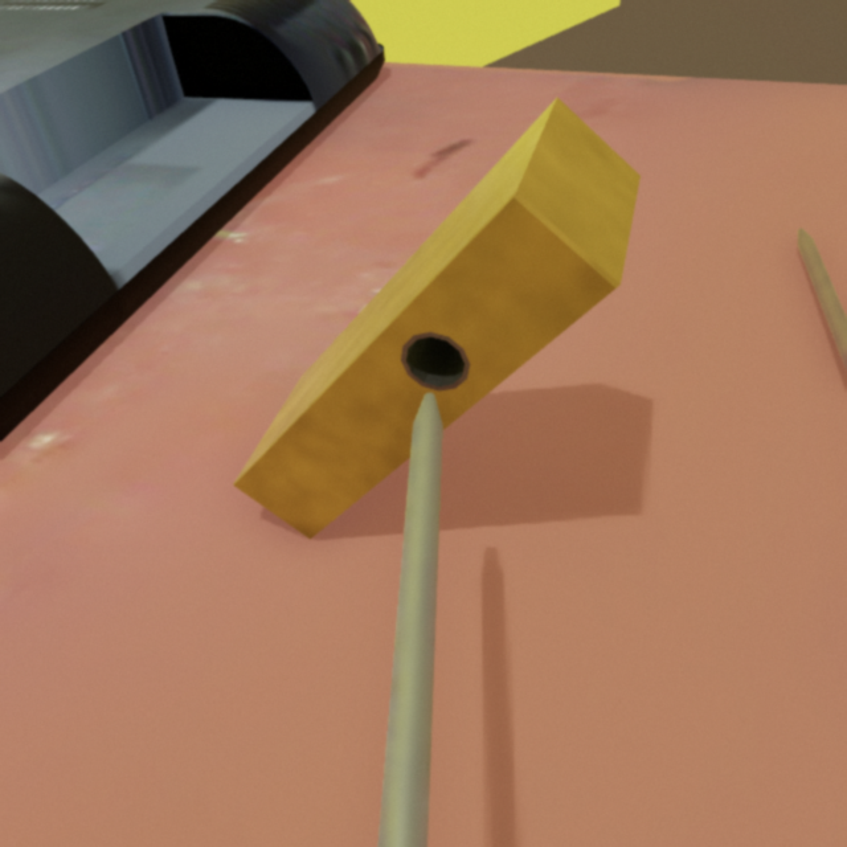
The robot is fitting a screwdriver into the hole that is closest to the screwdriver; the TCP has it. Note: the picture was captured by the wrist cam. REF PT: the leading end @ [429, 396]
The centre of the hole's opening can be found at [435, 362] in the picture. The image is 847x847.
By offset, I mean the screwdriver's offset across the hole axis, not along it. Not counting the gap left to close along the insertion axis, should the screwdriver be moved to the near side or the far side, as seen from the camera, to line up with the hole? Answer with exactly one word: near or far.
far

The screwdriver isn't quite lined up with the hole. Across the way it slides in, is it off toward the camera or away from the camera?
toward

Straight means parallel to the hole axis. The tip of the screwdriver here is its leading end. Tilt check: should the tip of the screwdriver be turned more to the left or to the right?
right

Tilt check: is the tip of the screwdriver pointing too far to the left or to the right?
left

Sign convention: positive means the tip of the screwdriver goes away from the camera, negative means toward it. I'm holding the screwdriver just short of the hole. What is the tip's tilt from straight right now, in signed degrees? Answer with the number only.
7.1

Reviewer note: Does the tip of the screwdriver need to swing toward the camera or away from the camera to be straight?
The tip needs to swing 7.1° toward the camera.
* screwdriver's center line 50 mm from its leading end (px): [410, 704]
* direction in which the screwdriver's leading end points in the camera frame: [0.04, -0.61, 0.79]

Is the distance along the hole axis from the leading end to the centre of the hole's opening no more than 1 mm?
no
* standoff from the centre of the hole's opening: 9.1 mm
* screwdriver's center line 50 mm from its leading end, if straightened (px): [297, 703]
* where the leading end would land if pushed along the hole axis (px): [445, 360]
